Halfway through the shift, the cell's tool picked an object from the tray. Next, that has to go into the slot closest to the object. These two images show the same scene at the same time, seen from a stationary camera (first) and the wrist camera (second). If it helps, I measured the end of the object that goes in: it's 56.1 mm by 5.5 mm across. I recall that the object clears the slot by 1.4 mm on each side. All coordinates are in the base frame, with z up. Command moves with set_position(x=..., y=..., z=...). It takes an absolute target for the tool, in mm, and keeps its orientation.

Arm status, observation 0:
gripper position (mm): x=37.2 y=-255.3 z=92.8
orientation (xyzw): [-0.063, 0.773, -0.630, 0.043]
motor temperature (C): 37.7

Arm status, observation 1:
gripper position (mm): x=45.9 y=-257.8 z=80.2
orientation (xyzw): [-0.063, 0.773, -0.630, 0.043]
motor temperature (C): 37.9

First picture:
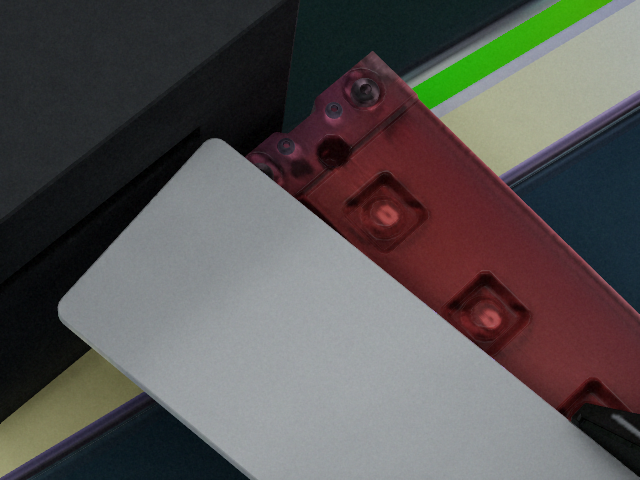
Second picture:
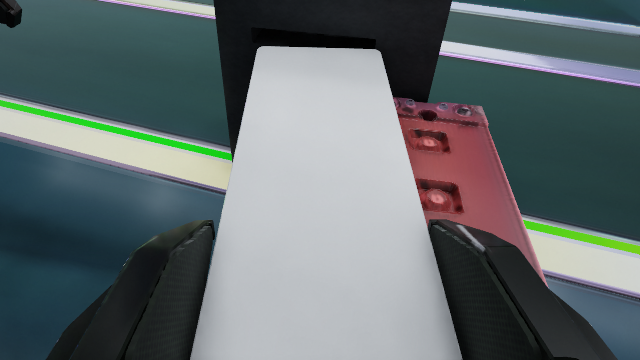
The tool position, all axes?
x=45.9 y=-257.8 z=80.2
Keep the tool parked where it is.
set_position(x=45.9, y=-257.8, z=80.2)
